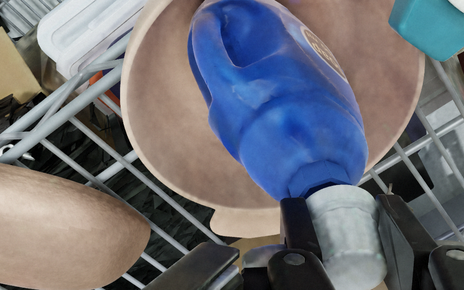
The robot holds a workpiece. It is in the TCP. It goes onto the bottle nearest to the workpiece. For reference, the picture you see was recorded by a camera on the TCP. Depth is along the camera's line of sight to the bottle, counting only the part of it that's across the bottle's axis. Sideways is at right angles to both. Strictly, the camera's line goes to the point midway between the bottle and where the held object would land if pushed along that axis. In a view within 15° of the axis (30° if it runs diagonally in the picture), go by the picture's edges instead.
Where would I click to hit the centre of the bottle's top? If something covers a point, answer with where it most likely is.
(325, 202)
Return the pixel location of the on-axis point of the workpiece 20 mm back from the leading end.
(350, 265)
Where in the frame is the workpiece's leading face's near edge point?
(325, 186)
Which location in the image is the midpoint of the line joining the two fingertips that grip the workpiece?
(337, 226)
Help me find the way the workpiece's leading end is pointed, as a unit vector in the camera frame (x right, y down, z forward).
[-0.04, -0.63, 0.78]
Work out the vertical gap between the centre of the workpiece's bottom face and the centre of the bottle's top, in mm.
2 mm
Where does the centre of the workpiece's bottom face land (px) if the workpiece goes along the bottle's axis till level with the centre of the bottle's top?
(334, 207)
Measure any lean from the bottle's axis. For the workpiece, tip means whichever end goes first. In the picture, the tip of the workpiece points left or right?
right
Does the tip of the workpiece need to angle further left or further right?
Further left
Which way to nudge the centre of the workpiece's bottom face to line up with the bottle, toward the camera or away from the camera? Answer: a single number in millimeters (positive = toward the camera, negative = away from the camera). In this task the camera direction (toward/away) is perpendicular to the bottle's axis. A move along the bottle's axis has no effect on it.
4
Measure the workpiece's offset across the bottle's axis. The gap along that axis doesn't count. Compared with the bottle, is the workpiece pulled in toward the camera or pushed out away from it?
Pushed out
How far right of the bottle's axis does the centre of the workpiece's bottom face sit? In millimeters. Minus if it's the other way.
2
